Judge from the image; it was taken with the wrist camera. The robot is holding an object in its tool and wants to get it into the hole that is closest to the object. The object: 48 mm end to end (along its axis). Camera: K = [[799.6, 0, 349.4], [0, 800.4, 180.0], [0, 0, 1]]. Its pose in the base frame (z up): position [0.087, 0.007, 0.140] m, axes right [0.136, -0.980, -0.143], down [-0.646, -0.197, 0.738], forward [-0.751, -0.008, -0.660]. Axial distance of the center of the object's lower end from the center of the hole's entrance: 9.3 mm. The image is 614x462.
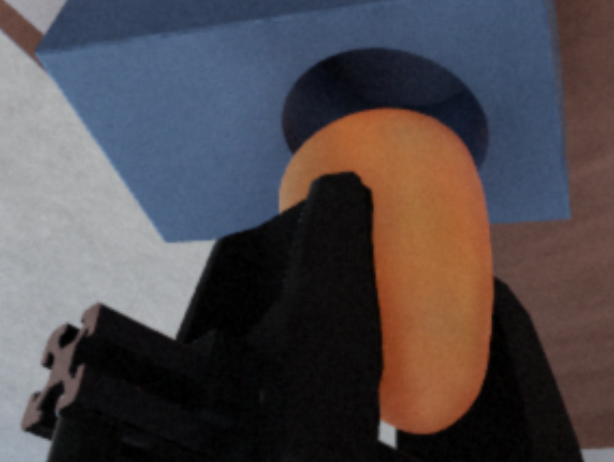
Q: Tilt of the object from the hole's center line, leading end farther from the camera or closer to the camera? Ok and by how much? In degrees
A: Farther, 8°

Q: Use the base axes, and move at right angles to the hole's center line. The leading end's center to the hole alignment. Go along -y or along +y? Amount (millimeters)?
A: +y, 1 mm

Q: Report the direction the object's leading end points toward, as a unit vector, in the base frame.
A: [-0.16, 0.24, -0.96]

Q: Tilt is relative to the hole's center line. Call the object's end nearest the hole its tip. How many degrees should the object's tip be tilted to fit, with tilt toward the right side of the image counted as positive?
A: 14°

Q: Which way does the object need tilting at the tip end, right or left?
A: Right

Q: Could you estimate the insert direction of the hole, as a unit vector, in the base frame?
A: [0.00, 0.00, -1.00]

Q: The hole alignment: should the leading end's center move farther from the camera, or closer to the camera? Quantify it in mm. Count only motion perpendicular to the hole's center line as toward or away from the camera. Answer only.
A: Closer, 5 mm

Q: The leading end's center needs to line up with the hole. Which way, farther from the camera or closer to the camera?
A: Closer

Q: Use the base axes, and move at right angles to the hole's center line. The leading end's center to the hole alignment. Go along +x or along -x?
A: +x
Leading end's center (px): [378, 188]
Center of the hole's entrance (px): [384, 133]
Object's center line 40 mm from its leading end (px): [419, 376]
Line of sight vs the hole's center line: 45°
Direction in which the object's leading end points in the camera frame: [-0.12, -0.65, 0.75]
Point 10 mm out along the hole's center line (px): [378, 173]
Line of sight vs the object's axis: 43°
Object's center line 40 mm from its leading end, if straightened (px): [345, 393]
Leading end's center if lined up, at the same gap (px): [378, 170]
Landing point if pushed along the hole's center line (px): [384, 151]
